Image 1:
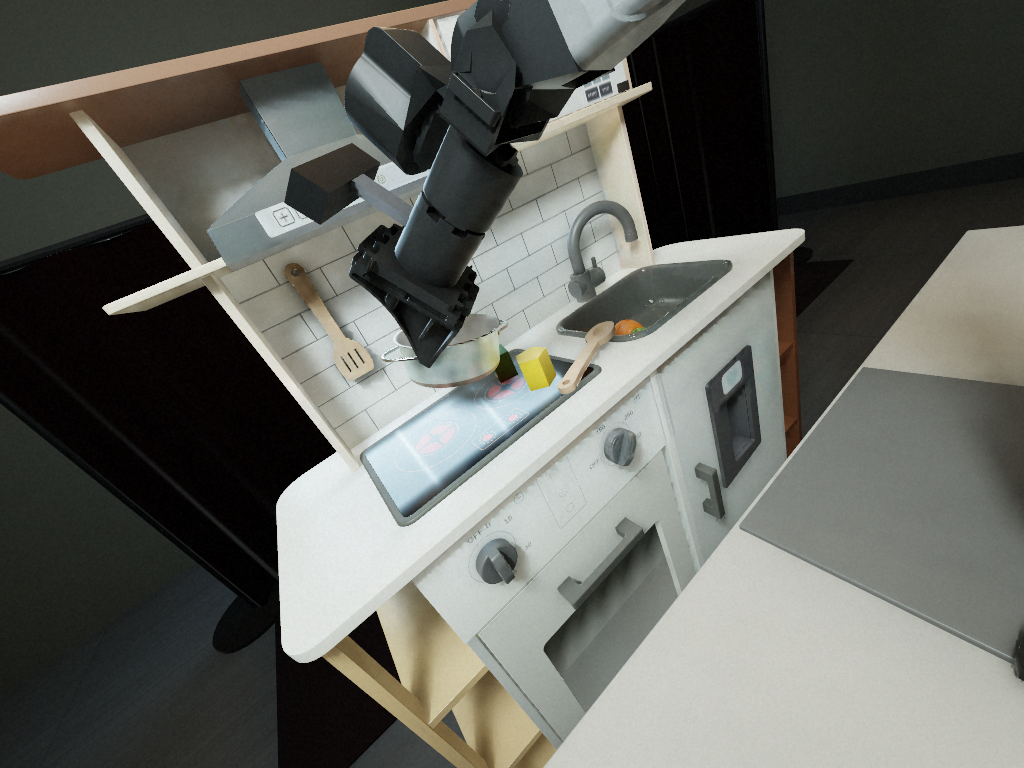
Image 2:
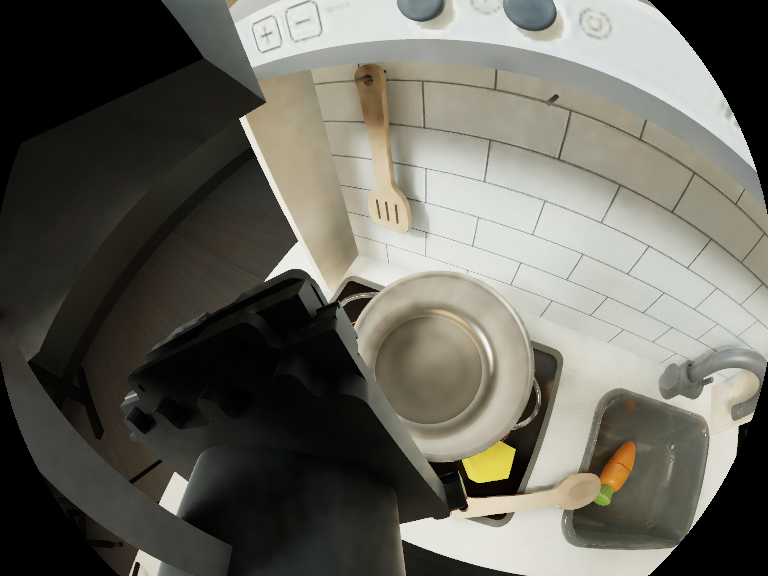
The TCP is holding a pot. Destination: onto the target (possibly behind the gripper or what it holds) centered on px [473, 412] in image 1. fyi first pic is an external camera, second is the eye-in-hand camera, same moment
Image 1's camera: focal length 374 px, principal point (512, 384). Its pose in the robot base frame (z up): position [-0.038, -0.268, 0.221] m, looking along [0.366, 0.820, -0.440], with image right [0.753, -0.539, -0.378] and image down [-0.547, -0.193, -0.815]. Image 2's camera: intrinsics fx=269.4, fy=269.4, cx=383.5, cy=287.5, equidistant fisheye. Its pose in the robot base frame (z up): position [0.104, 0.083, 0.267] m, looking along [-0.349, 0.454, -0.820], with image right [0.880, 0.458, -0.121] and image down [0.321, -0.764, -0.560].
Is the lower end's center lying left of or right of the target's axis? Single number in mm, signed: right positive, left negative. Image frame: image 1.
5.1
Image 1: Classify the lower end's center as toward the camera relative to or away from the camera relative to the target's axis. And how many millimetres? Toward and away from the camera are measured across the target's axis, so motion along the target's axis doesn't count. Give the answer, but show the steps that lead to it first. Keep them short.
Image 1: lower end at (455, 370), target at (473, 412)
Image 2: lower end at (430, 369), target at (416, 391)
Let g be the gap along the axis, d the offset away from image 1's camera, and s the offset to the right in image 1
s ≈ 5.1 mm
In image 1 it looks 55.8 mm out along the axis: 0.89 g + 0.46 d = 55.8
In image 2 it looks 11.4 mm across the axis (right is positive): 0.69 d + 0.72 s = 11.4
Solving: g = 56.9 mm, d = 11.2 mm
Answer: Away, 11.2 mm
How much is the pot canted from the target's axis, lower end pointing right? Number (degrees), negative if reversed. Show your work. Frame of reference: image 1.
Lower end at (455, 370)
30 mm back along its center line: (450, 347)
If it were straight, that would be at (444, 349)
The difference has a component of 6.8 px right
At about 0.86 px/mm, that's 6.8 / 0.86 = 7.9 mm
Its rear end leans asin(7.9 / 30) = 15° that way, so its lower end points left
Answer: -15
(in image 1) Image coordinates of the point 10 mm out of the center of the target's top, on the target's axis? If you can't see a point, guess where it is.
(470, 406)
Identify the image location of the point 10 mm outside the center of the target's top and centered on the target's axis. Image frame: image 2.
(416, 389)
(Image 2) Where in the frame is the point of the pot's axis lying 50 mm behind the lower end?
(447, 362)
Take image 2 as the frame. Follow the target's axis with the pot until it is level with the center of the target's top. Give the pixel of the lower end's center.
(428, 386)
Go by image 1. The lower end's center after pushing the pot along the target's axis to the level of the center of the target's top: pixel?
(475, 407)
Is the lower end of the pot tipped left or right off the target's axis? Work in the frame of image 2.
Left
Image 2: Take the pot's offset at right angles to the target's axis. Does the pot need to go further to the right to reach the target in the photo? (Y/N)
N
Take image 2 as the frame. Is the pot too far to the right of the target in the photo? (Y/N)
Y
